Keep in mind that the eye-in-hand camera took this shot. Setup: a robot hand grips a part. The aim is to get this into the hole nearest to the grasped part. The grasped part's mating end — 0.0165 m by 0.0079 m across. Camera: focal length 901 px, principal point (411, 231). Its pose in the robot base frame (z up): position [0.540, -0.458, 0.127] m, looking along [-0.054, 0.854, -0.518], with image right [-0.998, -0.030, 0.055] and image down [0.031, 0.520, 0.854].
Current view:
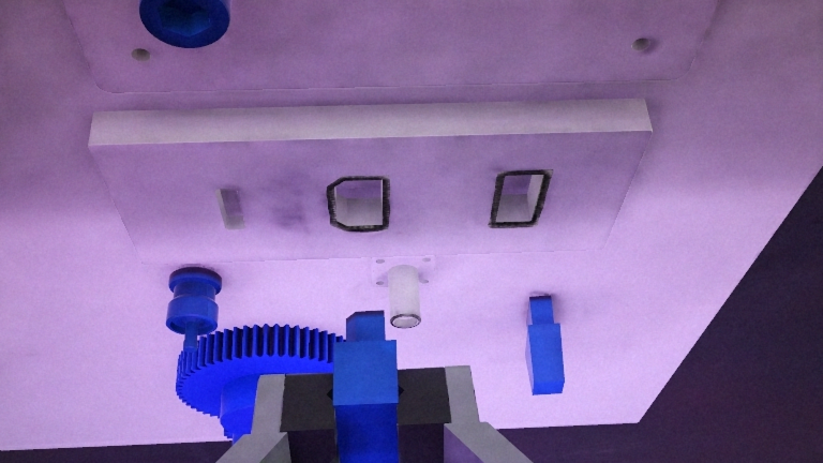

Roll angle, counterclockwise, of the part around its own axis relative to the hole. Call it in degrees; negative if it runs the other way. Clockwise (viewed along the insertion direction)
1
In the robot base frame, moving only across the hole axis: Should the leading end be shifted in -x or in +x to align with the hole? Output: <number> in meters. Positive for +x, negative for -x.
0.001
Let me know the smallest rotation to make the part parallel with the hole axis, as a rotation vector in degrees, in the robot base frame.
[-18, 0, 0]
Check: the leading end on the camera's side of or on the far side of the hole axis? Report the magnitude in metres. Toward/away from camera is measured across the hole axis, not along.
0.000 m
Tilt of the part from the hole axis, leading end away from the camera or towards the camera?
away
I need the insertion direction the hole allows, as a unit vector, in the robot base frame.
[0.00, 0.00, -1.00]
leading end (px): (366, 337)
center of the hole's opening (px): (358, 205)
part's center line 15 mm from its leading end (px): (367, 394)
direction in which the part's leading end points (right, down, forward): [-0.05, -0.65, 0.76]
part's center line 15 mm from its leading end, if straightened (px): (368, 406)
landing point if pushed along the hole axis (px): (362, 205)
